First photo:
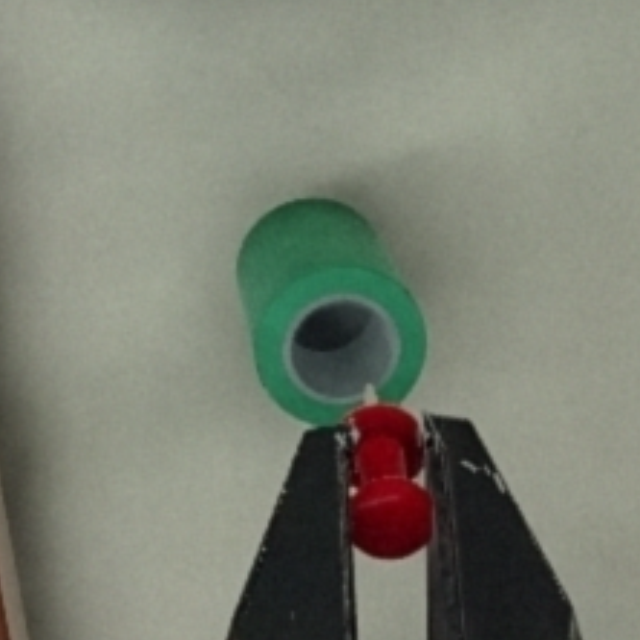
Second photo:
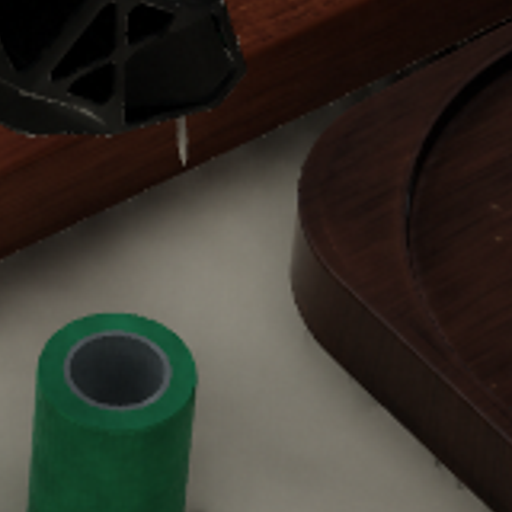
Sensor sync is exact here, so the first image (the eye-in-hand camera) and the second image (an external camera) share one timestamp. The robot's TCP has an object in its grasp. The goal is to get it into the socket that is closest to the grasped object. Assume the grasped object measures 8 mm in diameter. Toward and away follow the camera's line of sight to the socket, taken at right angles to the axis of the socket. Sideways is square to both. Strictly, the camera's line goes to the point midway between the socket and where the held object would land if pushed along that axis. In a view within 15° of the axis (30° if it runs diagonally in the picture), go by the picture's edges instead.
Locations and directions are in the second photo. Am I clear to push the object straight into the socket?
No. Tilt the object's tail end 6° right, pivoting on its leading end. Move the object 5.5 mm left and 5.6 mm to the near side. Then push it straight in.
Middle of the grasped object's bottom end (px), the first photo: (367, 383)
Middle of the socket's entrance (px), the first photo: (341, 349)
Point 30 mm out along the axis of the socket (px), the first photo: (386, 466)
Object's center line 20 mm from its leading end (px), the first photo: (387, 499)
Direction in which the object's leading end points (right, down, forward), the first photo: [-0.02, -0.38, 0.92]
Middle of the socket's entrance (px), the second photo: (117, 370)
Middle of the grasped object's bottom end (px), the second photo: (184, 164)
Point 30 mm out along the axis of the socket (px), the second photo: (132, 191)
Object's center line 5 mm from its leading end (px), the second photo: (182, 133)
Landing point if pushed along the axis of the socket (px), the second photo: (167, 339)
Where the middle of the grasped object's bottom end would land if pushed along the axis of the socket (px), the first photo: (326, 281)
